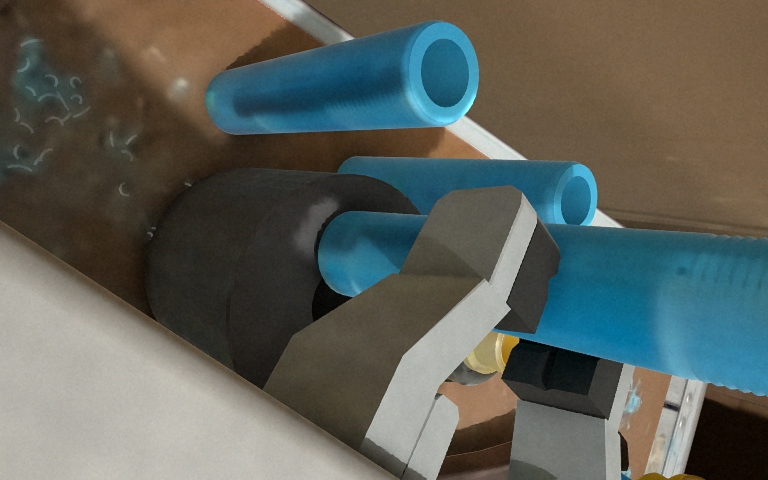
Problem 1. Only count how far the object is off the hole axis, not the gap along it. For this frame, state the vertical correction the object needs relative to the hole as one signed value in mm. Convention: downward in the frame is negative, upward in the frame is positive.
-13 mm

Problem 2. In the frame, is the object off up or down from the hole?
up

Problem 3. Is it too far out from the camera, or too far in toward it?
Too far in toward the camera, 6 mm.

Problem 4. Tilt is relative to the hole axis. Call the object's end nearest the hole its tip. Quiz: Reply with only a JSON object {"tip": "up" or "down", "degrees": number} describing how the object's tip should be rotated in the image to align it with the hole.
{"tip": "up", "degrees": 3}

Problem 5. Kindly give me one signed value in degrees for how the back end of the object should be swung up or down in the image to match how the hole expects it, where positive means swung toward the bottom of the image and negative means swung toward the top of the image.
+3°
